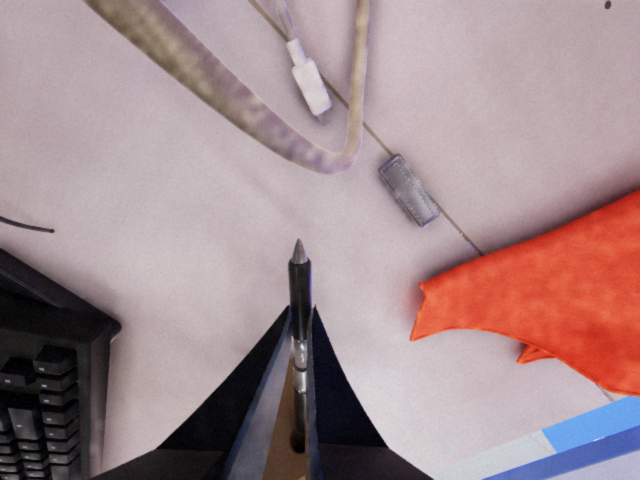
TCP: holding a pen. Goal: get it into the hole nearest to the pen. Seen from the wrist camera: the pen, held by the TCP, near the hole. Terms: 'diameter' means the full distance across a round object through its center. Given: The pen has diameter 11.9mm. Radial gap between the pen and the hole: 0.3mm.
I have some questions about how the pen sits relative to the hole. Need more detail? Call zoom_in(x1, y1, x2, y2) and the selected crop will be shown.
zoom_in(250, 370, 350, 470)
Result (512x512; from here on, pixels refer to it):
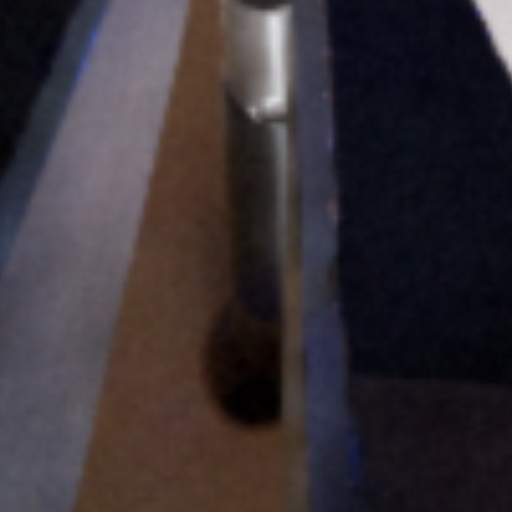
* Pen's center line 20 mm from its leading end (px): [276, 175]
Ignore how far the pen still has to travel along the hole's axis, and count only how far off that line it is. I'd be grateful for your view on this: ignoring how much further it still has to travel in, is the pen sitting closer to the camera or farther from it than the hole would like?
farther
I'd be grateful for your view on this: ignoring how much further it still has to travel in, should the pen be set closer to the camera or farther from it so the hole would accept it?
closer
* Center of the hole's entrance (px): [258, 356]
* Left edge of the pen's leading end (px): [231, 276]
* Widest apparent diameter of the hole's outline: 130 px
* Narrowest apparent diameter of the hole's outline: 104 px
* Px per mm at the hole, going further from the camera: 10.3
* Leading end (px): [279, 271]
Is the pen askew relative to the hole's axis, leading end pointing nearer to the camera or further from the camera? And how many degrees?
0°
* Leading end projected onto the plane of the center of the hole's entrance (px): [279, 274]
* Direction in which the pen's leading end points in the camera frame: [-0.01, 0.91, 0.42]
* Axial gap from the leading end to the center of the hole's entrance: 0.6 mm
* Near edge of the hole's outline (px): [259, 424]
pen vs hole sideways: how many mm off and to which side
2.8 mm, right
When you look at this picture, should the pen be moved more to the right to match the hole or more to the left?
left
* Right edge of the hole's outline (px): [311, 351]
